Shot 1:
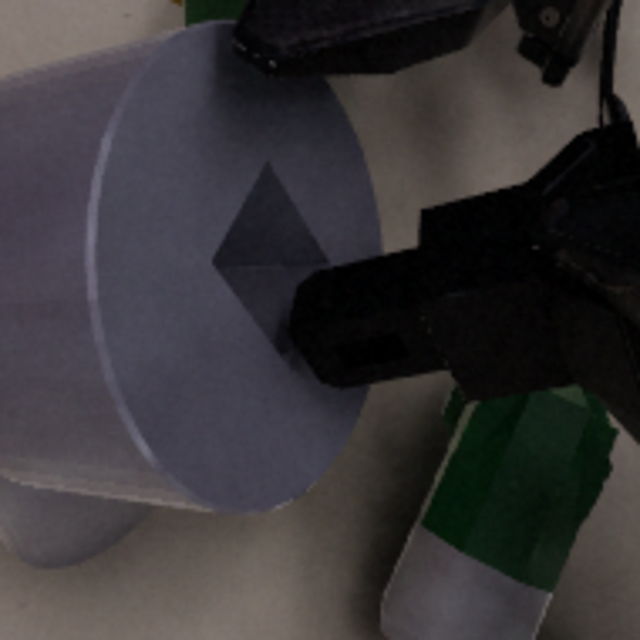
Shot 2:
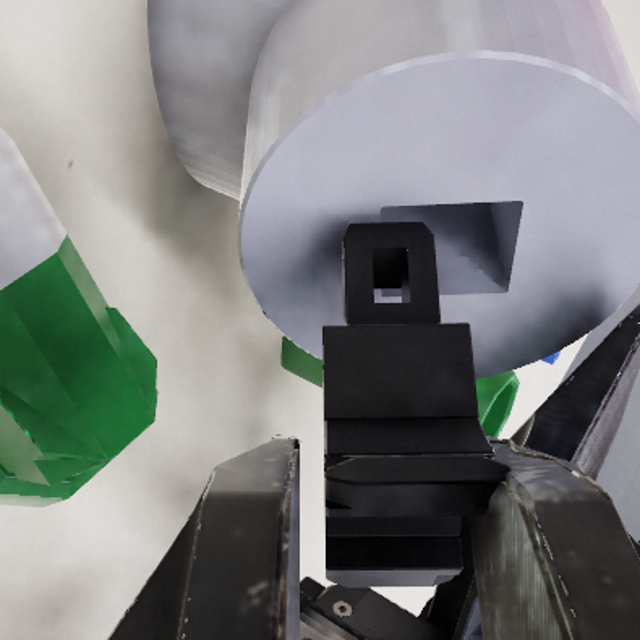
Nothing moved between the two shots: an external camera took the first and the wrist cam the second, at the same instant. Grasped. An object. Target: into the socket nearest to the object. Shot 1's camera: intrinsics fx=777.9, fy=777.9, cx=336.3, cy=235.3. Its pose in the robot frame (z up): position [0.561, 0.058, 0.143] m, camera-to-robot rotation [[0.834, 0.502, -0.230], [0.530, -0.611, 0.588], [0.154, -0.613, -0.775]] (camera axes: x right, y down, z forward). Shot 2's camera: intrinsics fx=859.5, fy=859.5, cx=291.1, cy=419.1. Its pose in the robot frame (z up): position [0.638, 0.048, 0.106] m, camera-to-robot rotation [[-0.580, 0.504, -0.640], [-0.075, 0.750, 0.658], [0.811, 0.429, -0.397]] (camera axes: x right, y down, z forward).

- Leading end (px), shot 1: (307, 334)
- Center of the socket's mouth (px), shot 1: (277, 262)
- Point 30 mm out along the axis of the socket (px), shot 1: (509, 249)
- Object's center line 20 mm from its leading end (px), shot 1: (457, 302)
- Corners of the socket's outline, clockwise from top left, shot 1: (267, 160), (329, 263), (287, 364), (210, 261)
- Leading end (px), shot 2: (385, 238)
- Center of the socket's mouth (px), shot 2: (447, 251)
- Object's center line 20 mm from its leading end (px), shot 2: (392, 366)
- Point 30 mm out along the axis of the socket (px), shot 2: (468, 418)
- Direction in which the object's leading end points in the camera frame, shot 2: [0.00, -0.92, 0.40]
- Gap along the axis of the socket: 1.7 mm
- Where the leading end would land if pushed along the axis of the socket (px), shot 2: (384, 230)
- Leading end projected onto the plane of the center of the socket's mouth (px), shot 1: (296, 334)

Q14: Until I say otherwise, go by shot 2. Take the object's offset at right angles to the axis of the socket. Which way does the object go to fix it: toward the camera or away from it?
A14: Away from the camera, 5.4 mm.

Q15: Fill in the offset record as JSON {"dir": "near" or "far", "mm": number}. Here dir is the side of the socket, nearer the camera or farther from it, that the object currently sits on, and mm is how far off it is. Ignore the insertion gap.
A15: {"dir": "near", "mm": 5.4}

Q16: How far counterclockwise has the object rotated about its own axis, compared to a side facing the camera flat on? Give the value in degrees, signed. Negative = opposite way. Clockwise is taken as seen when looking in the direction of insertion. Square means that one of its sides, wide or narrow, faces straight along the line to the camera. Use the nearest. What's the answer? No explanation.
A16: -5.4

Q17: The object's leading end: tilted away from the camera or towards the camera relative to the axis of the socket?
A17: Towards

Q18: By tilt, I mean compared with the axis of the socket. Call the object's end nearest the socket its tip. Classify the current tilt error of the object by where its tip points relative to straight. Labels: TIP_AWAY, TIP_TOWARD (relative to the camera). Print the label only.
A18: TIP_TOWARD

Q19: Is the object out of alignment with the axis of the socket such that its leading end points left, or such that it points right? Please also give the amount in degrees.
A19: 1.2° right

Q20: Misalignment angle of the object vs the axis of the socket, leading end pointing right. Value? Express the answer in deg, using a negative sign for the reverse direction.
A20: 1.2

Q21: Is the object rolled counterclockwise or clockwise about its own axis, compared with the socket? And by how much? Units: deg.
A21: 2.3° clockwise

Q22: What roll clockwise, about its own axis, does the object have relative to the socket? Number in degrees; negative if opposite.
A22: 2.3

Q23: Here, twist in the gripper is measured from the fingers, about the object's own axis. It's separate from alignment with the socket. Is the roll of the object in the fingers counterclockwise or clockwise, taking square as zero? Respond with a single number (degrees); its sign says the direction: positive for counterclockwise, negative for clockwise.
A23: 1.1
